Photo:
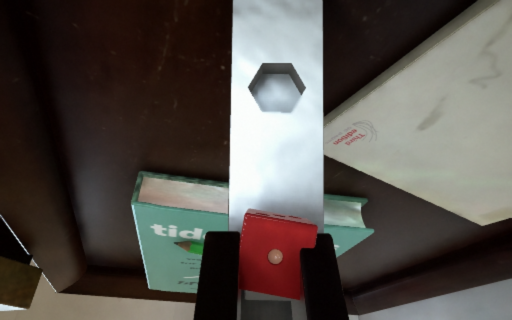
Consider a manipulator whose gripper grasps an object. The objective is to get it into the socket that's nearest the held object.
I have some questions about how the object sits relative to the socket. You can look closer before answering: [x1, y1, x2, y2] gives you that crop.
[120, 90, 350, 320]
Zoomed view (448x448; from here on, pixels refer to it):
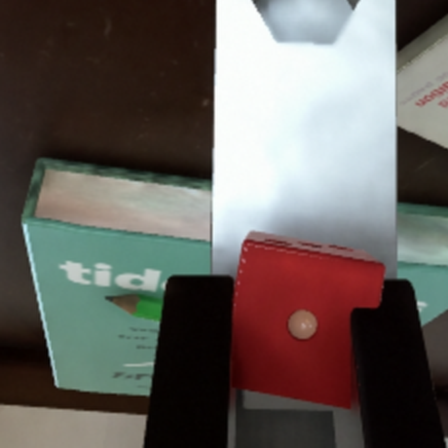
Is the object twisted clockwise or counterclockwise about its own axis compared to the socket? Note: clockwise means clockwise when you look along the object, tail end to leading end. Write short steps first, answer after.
Across its leading end, its midline runs from (238, 289) to (356, 310)
Matched to the socket, that would run from (237, 298) to (357, 300)
So it's rolled about 9° clockwise
=> clockwise
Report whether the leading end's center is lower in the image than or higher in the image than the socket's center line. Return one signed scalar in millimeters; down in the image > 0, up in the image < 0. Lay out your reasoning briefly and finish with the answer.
Leading end at (297, 299), socket at (302, 348)
Gap along the axis ≈ 7.7 mm
Pushed straight in, it lands at (295, 290)
Its miss has a component of 58.2 px up in the image
Scale that way ≈ 7.62 px/mm
Offset = 58.2 / 7.62 = 7.6 mm
=> -7.6
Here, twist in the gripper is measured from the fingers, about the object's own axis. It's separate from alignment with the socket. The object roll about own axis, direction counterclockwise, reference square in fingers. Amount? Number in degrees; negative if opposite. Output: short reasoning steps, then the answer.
Across its leading end, its midline runs from (238, 289) to (356, 310)
Square in the fingers, that would run from (237, 299) to (357, 300)
So it's rolled about 10° clockwise
=> -10
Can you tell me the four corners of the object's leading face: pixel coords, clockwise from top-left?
(248, 229), (366, 250), (347, 371), (227, 349)
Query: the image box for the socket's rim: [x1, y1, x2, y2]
[242, 287, 362, 411]
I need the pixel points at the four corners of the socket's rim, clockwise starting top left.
(244, 287), (362, 288), (362, 411), (242, 408)
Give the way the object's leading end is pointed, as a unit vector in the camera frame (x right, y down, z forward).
[0.01, 0.08, 1.00]
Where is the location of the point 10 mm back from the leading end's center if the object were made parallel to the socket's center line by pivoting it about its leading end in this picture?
(300, 315)
